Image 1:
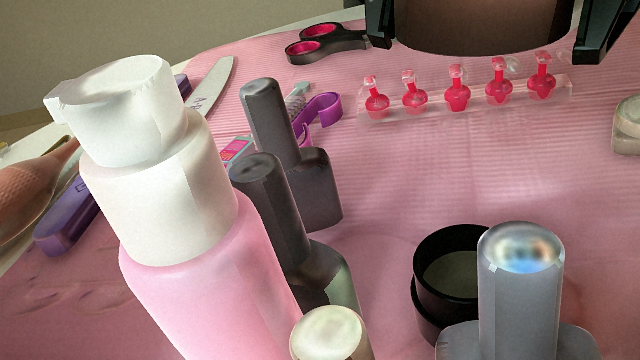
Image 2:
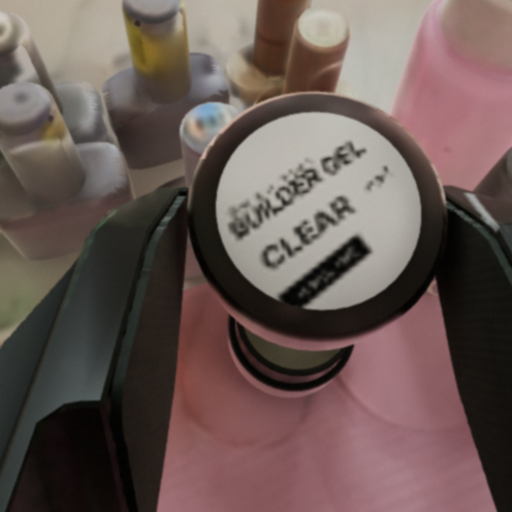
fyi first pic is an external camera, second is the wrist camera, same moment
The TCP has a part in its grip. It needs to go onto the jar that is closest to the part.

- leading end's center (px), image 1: (478, 29)
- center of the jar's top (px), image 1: (466, 259)
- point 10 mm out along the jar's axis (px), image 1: (464, 236)
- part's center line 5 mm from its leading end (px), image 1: (479, 6)
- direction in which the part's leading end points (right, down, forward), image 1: [0.12, 0.84, 0.53]
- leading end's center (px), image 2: (311, 233)
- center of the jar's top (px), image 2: (296, 312)
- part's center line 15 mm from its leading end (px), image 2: (319, 207)
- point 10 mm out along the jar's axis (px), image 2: (301, 302)
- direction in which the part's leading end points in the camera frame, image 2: [-0.03, 0.35, 0.94]
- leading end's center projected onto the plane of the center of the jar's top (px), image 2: (276, 328)
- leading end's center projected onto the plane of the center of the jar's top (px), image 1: (488, 253)
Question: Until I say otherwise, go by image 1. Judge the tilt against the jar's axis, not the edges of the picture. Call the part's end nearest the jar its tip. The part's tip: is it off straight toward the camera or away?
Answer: Toward, by 5°.
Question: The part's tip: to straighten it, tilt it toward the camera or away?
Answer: Away, by 5°.
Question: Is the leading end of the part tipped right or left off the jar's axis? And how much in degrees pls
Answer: left, 5 degrees
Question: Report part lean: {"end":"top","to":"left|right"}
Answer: {"end":"top","to":"right"}
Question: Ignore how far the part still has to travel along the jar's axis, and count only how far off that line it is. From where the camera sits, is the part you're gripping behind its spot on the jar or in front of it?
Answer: Behind
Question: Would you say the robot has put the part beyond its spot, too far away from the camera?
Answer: Yes
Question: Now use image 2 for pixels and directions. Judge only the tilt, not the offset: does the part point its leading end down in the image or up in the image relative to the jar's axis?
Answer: up
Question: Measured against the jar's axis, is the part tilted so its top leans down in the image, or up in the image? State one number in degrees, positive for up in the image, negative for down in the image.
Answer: -7
